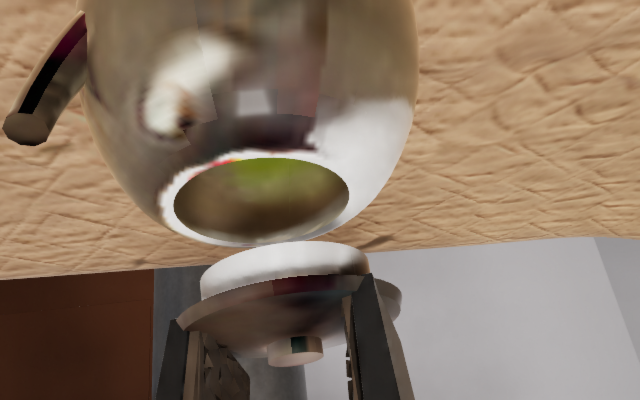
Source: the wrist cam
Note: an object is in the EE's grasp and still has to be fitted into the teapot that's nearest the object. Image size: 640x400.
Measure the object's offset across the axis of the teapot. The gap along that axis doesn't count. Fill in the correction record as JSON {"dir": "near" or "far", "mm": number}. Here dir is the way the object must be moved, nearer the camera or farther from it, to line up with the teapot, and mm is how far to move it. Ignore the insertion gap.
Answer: {"dir": "far", "mm": 2}
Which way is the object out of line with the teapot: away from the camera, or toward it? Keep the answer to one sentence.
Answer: It is out of line toward the camera.
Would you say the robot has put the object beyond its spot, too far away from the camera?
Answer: No
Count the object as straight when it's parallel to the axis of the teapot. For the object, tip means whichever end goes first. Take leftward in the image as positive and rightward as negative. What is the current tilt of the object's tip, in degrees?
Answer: 2°
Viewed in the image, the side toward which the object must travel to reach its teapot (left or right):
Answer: Left
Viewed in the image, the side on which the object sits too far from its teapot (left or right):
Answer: Right
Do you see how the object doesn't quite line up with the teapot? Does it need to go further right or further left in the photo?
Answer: It needs to go further left.
